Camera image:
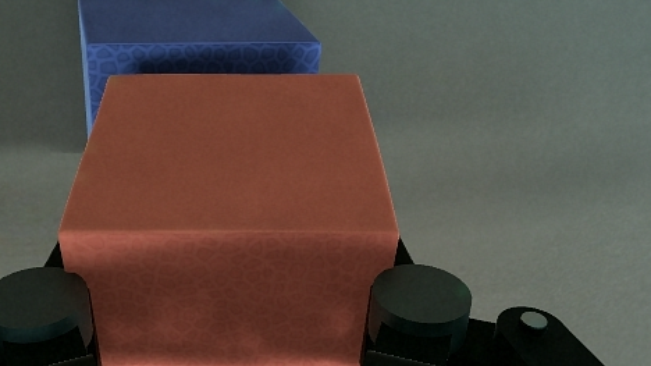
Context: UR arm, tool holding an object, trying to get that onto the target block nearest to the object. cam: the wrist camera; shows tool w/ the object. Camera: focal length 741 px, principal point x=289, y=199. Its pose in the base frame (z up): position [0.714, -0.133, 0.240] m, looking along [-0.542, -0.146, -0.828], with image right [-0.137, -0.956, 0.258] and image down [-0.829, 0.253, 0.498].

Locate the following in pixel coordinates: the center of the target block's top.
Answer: x=206, y=150
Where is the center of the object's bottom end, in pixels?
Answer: x=233, y=174
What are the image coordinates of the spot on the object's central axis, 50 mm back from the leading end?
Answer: x=233, y=312
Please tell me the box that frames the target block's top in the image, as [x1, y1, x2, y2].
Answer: [85, 41, 323, 251]
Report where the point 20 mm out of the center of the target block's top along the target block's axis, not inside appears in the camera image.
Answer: x=219, y=185
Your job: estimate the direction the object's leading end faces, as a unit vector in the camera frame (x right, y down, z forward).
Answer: [-0.06, -0.61, 0.79]
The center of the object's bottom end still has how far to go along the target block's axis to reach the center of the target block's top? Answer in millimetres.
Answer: 10 mm
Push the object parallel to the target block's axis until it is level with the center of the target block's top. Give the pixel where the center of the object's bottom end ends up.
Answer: x=226, y=157
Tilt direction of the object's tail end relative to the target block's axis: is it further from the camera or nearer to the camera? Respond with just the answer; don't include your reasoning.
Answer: further
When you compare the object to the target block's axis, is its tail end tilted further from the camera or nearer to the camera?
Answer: further
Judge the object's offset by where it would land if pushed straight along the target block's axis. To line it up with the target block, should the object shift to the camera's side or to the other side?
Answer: the camera's side
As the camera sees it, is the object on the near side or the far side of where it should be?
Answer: the far side
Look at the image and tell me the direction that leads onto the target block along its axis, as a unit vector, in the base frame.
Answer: [0.00, 0.00, -1.00]
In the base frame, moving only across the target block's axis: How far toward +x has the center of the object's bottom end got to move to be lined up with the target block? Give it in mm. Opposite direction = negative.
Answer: 4
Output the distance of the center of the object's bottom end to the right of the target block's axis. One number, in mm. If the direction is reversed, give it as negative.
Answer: 4
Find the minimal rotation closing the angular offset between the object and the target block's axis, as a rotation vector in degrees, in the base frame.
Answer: [12, 5, 0]
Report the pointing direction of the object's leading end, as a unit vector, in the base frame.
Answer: [0.08, -0.21, -0.97]
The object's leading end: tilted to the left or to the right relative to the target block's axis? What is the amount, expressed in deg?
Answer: right, 13 degrees
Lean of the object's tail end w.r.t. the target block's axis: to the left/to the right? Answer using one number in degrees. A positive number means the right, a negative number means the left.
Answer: -13
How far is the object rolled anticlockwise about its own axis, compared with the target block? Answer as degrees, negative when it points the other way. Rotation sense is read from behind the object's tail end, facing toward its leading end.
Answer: 3
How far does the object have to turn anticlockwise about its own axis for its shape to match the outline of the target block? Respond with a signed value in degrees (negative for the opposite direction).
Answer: -3
